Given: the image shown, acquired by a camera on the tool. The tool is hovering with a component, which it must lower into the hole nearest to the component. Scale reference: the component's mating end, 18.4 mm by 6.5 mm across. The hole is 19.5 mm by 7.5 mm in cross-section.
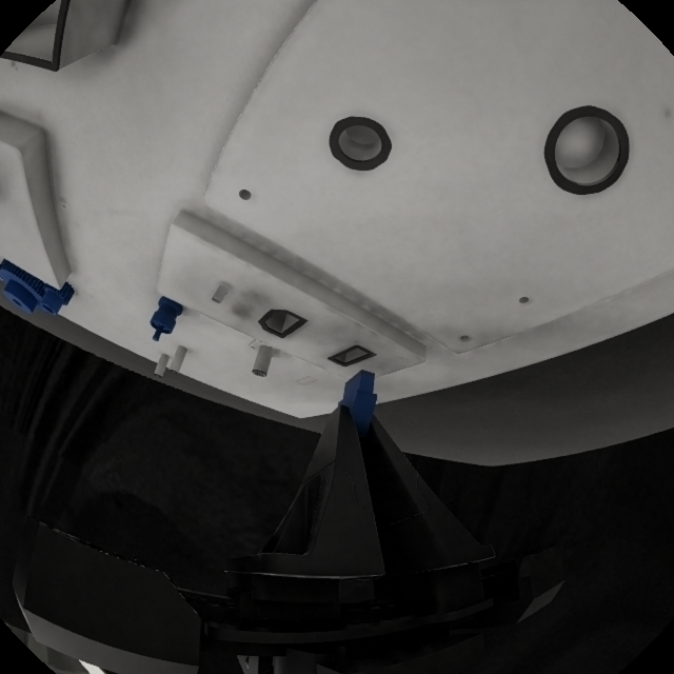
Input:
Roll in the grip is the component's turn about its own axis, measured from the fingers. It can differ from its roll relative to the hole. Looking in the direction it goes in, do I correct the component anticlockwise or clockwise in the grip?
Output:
clockwise

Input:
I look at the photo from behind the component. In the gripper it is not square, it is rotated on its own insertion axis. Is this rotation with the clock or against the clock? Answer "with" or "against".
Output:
against

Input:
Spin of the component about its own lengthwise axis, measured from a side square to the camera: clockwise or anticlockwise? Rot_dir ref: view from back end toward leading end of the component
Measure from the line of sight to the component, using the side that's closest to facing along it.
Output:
Clockwise

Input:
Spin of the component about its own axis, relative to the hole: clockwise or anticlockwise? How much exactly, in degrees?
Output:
15° anticlockwise

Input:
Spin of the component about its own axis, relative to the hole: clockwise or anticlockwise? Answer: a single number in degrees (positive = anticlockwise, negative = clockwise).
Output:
15

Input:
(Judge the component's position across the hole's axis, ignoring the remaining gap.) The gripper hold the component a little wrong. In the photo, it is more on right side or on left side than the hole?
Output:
Right side

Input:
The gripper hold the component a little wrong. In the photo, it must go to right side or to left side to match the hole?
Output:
Left side
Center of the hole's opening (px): (350, 356)
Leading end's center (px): (359, 378)
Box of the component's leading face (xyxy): [345, 369, 375, 386]
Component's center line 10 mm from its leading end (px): (356, 399)
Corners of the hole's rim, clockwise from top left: (332, 359), (357, 347), (370, 354), (344, 364)
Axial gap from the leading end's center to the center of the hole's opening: 1.00 cm
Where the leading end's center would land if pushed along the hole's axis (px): (362, 358)
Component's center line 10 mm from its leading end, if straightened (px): (356, 399)
